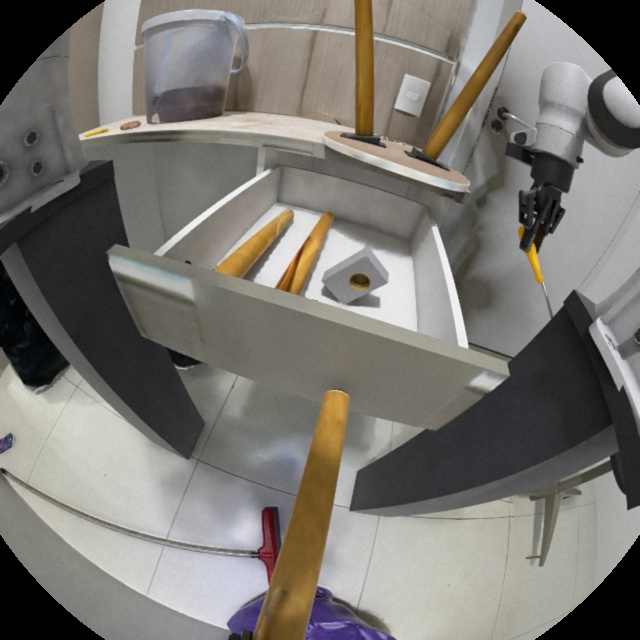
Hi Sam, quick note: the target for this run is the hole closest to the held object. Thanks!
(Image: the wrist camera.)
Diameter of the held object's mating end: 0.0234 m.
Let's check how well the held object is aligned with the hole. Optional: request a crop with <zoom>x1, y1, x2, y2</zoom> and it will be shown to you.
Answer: <zoom>230, 250, 530, 550</zoom>
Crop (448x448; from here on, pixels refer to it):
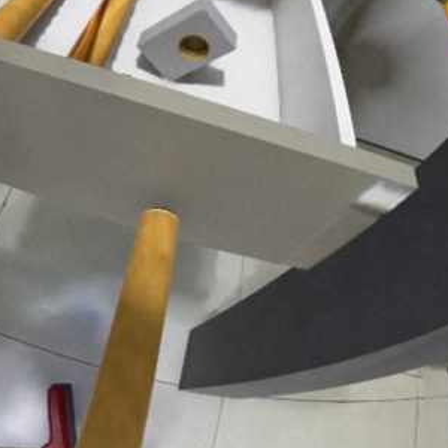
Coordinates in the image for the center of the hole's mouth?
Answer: (193, 48)
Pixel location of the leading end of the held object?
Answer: (161, 213)
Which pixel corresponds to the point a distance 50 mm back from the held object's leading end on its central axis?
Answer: (146, 286)
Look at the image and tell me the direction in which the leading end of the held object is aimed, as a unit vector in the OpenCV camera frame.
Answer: [0.19, -0.63, 0.75]
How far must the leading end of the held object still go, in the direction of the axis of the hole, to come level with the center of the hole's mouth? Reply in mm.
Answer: 149 mm
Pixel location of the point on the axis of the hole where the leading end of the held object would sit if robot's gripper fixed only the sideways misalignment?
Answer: (163, 202)
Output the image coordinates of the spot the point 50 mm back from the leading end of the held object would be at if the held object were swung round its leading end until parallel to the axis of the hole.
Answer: (144, 289)
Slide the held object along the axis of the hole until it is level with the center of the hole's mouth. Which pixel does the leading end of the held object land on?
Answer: (191, 59)
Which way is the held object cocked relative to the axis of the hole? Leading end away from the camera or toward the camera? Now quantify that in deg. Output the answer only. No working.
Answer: Away, 6°
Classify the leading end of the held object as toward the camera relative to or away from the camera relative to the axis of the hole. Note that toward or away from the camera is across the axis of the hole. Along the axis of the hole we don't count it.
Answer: Away
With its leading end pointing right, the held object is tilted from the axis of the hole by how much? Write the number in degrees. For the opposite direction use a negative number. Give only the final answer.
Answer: -1
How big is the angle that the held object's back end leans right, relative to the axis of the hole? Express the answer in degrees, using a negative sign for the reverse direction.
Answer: 1
